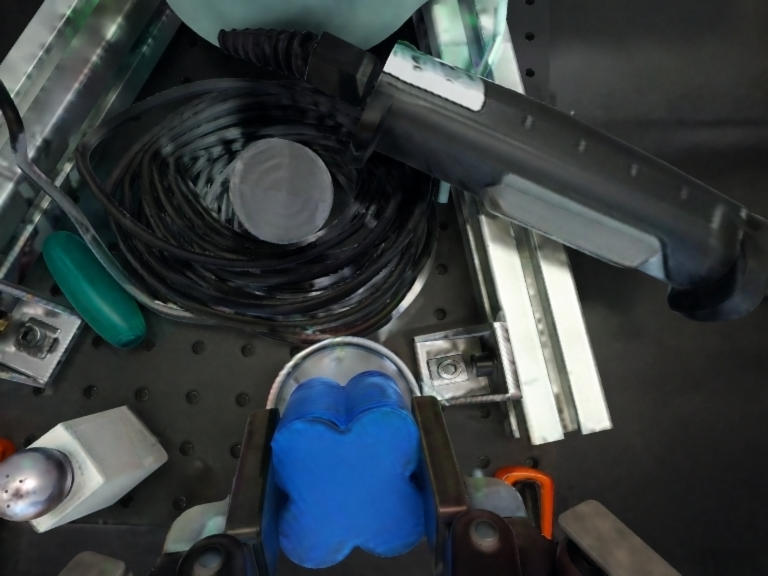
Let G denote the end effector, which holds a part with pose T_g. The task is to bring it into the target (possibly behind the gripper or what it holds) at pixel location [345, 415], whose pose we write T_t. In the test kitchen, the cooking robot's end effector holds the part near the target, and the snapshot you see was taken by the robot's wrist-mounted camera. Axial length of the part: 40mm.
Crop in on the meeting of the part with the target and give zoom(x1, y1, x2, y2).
zoom(220, 250, 490, 520)
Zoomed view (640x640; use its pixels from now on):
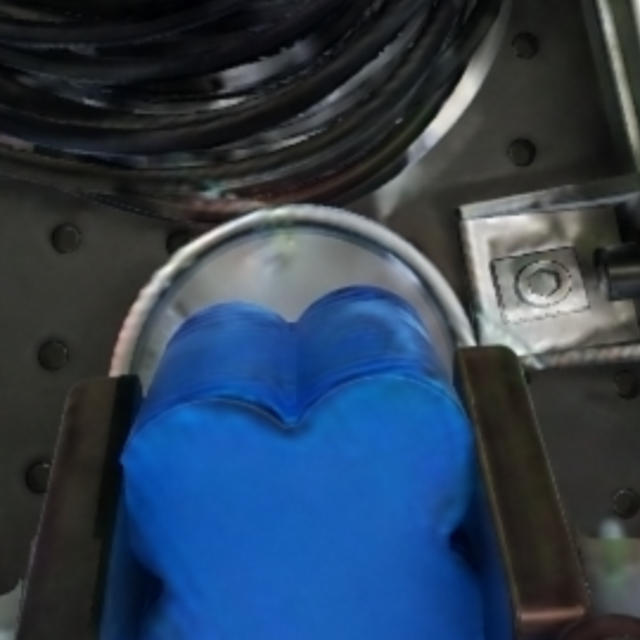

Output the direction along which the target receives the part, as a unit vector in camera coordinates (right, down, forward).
[-0.07, 0.17, 0.98]

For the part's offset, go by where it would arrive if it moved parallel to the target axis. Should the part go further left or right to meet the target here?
left

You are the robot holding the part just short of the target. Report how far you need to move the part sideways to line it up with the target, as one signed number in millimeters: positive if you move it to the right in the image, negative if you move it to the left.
-1 mm

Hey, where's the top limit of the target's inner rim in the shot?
(299, 223)

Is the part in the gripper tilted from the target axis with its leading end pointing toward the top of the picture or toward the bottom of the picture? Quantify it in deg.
12° up

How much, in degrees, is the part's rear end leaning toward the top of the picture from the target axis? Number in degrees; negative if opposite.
-12

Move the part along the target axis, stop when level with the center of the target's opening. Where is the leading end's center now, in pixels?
(305, 396)

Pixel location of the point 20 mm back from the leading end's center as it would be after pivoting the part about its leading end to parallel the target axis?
(304, 447)

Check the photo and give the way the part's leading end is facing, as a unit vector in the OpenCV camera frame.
[-0.08, -0.05, 1.00]

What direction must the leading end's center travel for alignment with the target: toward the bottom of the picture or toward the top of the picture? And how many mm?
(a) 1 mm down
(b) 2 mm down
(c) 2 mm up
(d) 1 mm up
d

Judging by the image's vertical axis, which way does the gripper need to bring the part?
Up

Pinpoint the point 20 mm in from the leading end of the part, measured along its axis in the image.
(306, 485)

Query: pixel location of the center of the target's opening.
(297, 392)
